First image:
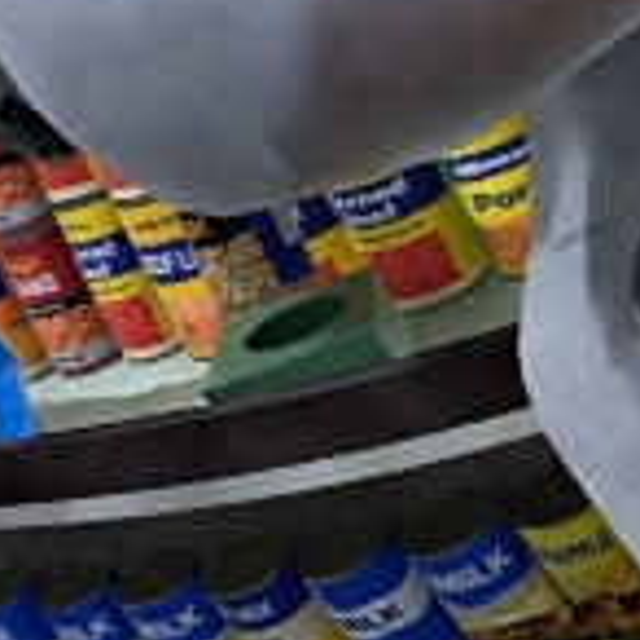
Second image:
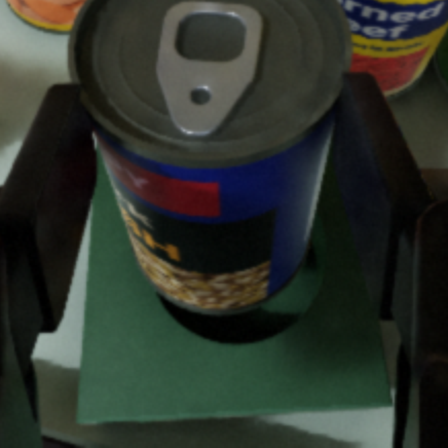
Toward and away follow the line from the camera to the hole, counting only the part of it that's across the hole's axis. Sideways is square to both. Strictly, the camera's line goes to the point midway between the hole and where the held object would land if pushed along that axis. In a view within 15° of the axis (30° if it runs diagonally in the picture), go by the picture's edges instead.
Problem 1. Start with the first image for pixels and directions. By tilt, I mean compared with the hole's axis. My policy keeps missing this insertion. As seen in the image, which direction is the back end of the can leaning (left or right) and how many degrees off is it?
Right, 2 degrees
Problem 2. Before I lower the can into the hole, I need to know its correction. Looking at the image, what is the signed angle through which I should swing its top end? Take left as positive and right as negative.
2°
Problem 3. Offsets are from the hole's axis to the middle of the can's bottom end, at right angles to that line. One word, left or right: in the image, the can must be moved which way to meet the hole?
right
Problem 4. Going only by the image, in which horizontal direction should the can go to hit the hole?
Rightward
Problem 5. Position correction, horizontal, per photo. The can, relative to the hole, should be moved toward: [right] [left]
Right
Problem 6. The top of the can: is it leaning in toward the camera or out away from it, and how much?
Out away from the camera, 7 degrees
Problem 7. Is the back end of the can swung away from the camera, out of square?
Yes
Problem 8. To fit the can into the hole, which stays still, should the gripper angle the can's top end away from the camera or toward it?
Angle the top end 7 degrees toward the camera.
